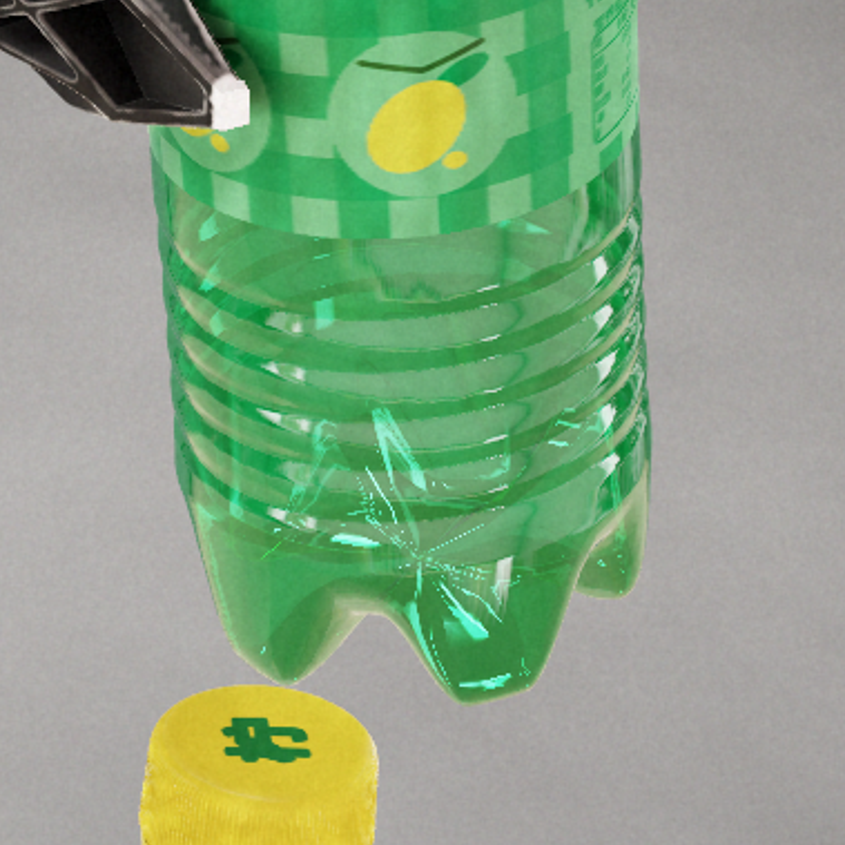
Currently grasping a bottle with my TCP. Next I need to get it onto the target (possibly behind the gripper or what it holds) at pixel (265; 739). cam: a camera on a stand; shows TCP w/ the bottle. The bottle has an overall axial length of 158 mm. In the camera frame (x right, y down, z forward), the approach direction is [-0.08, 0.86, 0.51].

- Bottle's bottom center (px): (422, 595)
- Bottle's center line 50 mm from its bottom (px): (400, 252)
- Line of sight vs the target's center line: 57 deg
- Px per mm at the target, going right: 7.9
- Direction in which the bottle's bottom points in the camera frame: [0.07, 0.83, 0.55]
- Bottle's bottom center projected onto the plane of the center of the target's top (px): (405, 741)
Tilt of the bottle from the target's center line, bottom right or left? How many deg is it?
Right, 9 deg
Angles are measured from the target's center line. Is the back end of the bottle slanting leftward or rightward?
It slants leftward.
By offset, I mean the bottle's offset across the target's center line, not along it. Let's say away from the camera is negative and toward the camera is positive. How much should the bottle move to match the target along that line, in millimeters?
+3.3 mm
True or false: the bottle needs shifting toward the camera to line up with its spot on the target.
True
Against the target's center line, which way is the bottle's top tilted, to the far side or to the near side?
Near side
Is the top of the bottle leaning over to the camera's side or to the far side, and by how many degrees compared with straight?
To the camera's side, 3 degrees.
